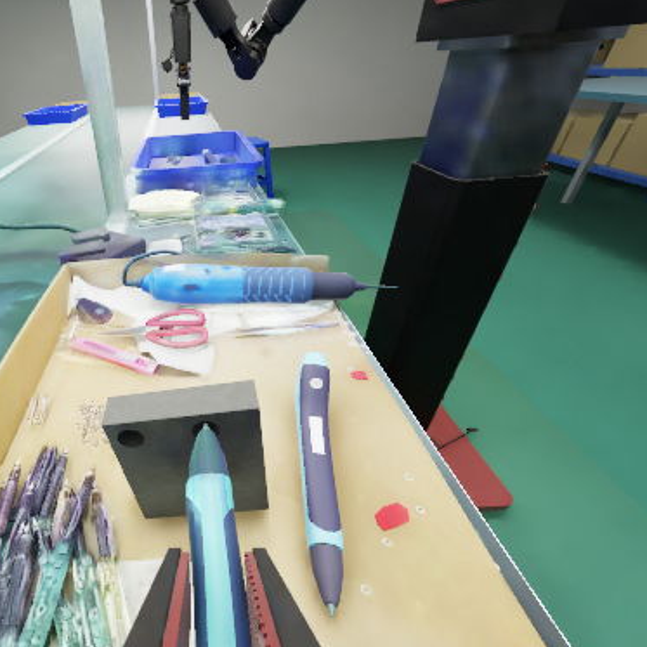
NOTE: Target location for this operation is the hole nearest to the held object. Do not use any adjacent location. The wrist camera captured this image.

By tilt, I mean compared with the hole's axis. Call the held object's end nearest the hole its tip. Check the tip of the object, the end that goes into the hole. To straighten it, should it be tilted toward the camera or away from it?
Away from it
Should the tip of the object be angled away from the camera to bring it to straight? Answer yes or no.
yes
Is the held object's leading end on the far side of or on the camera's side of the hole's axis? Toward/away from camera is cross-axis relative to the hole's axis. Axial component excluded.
camera's side
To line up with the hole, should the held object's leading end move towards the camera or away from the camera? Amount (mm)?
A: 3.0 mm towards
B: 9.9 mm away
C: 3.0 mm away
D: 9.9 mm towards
B
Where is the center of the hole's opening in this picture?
(205, 430)
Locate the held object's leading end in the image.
(205, 424)
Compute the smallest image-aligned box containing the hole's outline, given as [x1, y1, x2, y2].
[191, 421, 220, 440]
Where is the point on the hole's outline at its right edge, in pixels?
(220, 430)
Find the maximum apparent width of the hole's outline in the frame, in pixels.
28 px
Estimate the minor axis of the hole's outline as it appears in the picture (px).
18 px
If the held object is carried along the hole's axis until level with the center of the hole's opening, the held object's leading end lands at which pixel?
(205, 418)
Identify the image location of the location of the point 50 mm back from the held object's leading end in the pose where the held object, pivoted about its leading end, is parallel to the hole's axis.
(210, 526)
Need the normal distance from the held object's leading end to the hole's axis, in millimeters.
9.9 mm
